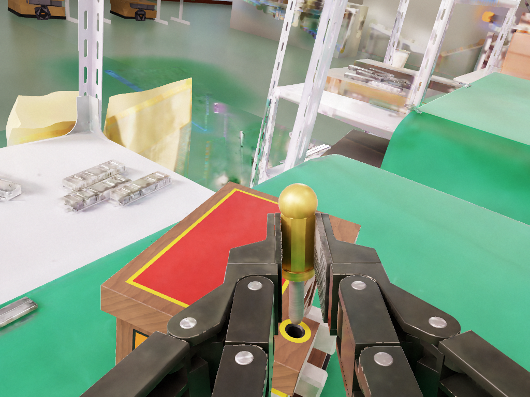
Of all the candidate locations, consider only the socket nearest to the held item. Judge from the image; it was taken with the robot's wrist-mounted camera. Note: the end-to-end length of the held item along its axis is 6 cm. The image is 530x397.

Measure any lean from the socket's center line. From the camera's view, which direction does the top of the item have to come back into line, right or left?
Right

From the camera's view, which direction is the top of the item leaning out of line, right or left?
Left

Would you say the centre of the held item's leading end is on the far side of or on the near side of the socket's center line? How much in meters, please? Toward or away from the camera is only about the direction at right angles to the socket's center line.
Far side, 0.002 m

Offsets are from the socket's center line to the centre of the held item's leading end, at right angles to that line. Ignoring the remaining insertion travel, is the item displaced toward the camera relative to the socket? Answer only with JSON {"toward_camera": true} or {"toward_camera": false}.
{"toward_camera": false}

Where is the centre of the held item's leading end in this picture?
[296, 321]

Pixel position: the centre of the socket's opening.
[295, 330]

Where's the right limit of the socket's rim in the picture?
[303, 333]

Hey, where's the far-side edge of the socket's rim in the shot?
[296, 324]

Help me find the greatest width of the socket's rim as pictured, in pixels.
18 px

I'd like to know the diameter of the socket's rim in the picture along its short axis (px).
13 px

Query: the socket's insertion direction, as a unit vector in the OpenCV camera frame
[-0.17, 0.87, 0.46]

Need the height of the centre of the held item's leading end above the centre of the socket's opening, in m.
0.003 m

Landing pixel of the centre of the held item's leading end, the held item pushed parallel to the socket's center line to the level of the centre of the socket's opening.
[294, 327]

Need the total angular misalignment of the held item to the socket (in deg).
11°
